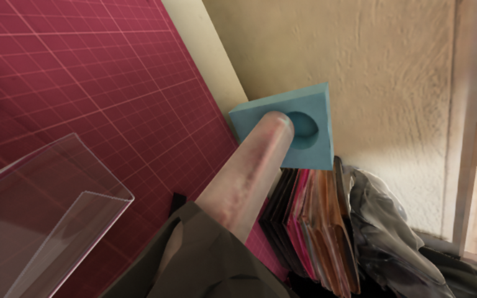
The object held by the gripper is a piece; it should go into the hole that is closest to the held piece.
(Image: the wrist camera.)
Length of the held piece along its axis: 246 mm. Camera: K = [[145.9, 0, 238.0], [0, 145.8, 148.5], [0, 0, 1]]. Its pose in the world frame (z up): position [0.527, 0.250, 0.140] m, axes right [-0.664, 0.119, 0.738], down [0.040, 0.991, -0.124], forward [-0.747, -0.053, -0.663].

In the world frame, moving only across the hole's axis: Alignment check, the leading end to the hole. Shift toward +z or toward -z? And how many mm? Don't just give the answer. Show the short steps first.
Move to the right ≈ 20.3 mm, along [-0.39, 0.55, 0.74]
Move away from the viewer ≈ -5.2 mm, along [-0.42, 0.61, -0.67]
z: 20.3 × 0.74 + -5.2 × -0.67 = 18.5 mm
=> +z, 18.5 mm
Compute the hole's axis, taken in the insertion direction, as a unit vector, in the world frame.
[-0.82, -0.57, 0.00]
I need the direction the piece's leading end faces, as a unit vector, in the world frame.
[-0.82, -0.57, 0.01]
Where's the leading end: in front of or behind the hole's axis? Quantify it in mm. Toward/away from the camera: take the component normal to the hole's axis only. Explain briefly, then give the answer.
Leading end at [277, 128], hole at [296, 131]
Gap along the axis ≈ 2.1 mm
Pushed straight in, it lands at [277, 127]
Its miss has a component of 4.0 px away from the viewer
Scale that way ≈ 0.77 px/mm
Offset = 4.0 / 0.77 = 5.2 mm
=> Behind, 5.2 mm
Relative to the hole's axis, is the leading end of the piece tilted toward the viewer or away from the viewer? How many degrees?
Toward, 1 deg
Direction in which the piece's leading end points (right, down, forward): [0.49, -0.60, 0.63]
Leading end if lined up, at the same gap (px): [296, 132]
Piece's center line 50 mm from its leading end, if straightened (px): [260, 156]
